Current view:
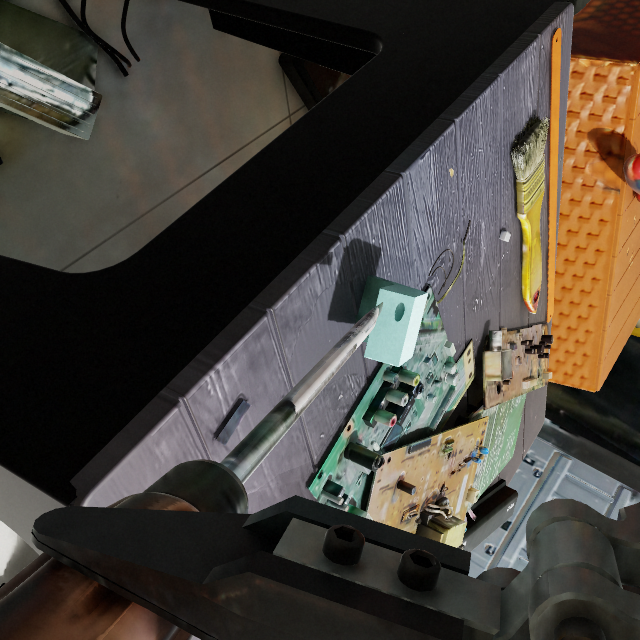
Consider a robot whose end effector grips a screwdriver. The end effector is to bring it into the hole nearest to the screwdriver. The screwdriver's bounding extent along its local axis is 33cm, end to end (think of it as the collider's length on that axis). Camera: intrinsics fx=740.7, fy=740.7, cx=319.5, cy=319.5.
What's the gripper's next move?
Tilt the screwdriver's rear end 4.1 degrees to the left and 5.7 degrees toward the top of the picture, pivoting on its leading end. Move the screwdriver 6.6 mm to the right and 2.9 mm toward the bottom of the picture. Then slide it straight in.

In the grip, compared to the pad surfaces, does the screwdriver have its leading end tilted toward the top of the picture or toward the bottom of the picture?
down
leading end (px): (381, 307)
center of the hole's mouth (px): (399, 312)
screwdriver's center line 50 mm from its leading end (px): (361, 329)
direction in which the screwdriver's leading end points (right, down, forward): [0.24, -0.20, 0.95]
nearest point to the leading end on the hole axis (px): (394, 314)
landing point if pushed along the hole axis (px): (386, 305)
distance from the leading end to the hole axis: 7.2 mm
